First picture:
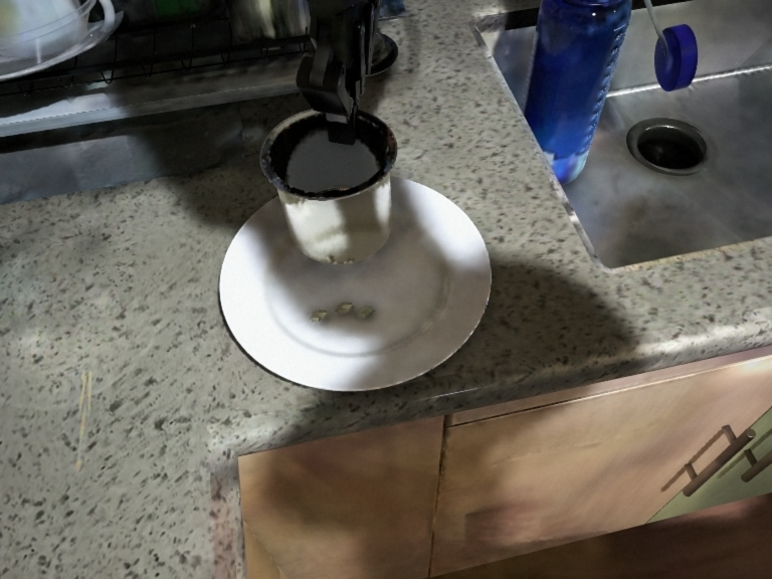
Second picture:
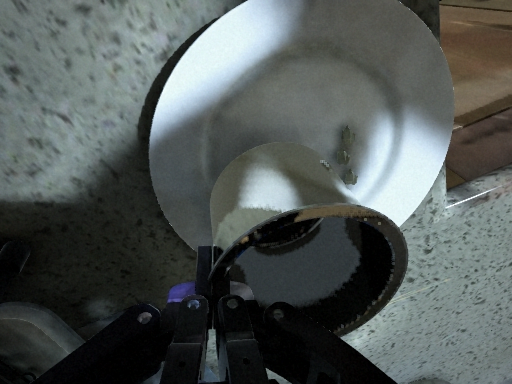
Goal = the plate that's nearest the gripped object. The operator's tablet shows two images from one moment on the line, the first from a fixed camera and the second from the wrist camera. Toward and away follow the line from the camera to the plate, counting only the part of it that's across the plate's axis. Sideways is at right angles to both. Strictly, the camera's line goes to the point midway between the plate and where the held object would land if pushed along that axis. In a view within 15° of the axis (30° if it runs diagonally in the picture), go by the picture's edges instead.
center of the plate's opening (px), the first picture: (352, 268)
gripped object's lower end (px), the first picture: (341, 225)
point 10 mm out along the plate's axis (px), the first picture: (351, 260)
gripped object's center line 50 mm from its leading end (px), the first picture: (334, 181)
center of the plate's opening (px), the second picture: (308, 165)
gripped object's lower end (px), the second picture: (272, 197)
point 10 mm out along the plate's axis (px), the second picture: (313, 171)
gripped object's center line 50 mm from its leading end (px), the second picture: (293, 245)
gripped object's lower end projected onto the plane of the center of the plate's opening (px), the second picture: (267, 185)
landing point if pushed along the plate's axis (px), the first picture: (342, 238)

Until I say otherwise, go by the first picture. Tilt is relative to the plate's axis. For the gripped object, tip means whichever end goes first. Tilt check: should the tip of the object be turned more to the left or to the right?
left

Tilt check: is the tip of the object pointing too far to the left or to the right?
right

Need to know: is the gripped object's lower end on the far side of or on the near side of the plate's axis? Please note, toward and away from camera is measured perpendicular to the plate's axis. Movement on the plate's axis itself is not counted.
far side

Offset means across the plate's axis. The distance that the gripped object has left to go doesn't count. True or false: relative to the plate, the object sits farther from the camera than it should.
True

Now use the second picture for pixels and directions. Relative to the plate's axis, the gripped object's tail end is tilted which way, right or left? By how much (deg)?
left, 1°
